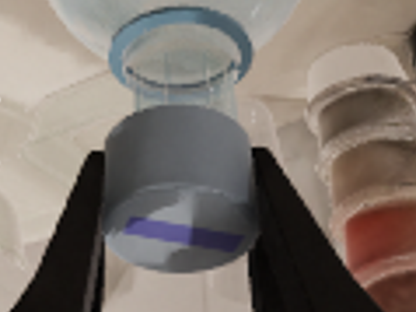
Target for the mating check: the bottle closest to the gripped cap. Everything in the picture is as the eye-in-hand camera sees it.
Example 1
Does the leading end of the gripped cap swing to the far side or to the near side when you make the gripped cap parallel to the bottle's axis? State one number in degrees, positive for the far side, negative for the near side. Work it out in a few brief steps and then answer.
If it were straight, the gripped cap would be seen about 60° from end-on
It's seen about 52° from end-on
Its rear end leans 60 - 52 = 8° to the near side, so its leading end points to the far side
Answer: -8
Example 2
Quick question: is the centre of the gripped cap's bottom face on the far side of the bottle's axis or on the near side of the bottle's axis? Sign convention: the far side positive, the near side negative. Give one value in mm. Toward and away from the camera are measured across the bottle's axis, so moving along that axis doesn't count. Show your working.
Leading end at [176, 153], bottle at [184, 131]
Gap along the axis ≈ 8.4 mm
Pushed straight on, it lands at [174, 116]
Its miss has a component of 15.1 px to the near side
Scale that way ≈ 2.68 px/mm
Offset = 15.1 / 2.68 = 5.6 mm
Answer: -5.6
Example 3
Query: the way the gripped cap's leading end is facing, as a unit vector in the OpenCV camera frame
[0.02, -0.64, 0.77]
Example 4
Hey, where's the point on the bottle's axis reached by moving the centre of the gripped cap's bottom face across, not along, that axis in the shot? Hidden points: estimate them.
[187, 168]
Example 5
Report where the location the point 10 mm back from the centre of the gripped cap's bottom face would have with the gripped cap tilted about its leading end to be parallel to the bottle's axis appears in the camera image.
[179, 202]
